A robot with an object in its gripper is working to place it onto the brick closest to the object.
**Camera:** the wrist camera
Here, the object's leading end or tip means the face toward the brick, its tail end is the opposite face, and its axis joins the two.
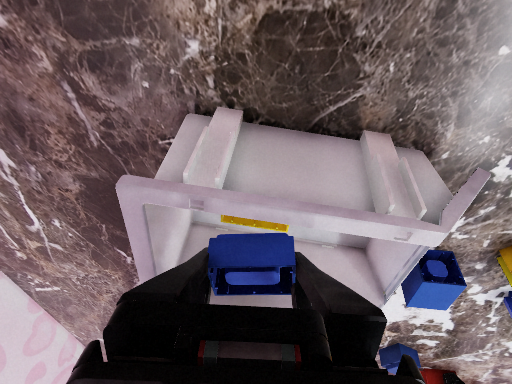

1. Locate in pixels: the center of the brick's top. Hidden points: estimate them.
(256, 212)
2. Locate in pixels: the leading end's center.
(253, 246)
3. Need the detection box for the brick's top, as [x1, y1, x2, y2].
[220, 189, 296, 233]
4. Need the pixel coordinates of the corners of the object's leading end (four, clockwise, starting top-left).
(215, 233), (288, 232), (288, 258), (222, 259)
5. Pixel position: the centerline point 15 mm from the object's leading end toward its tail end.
(252, 267)
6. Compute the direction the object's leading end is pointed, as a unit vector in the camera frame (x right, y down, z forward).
[0.03, -0.70, 0.71]
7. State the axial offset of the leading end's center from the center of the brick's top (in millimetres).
27
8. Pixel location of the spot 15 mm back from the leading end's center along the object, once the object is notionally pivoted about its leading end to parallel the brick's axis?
(250, 267)
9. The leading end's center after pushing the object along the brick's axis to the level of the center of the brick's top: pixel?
(258, 214)
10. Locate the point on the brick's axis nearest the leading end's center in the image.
(251, 244)
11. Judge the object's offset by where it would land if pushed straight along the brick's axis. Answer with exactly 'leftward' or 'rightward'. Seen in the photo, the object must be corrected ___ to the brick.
leftward
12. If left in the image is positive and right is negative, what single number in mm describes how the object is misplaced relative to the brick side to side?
-2 mm
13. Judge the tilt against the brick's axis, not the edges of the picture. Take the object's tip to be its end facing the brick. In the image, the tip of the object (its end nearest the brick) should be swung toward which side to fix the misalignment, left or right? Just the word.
right
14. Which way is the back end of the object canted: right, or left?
It's canted right.
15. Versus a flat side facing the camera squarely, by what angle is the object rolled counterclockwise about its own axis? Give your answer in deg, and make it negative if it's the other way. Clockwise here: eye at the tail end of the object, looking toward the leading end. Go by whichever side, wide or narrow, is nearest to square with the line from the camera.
+6
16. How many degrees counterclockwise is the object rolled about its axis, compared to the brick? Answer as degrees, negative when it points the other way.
+10
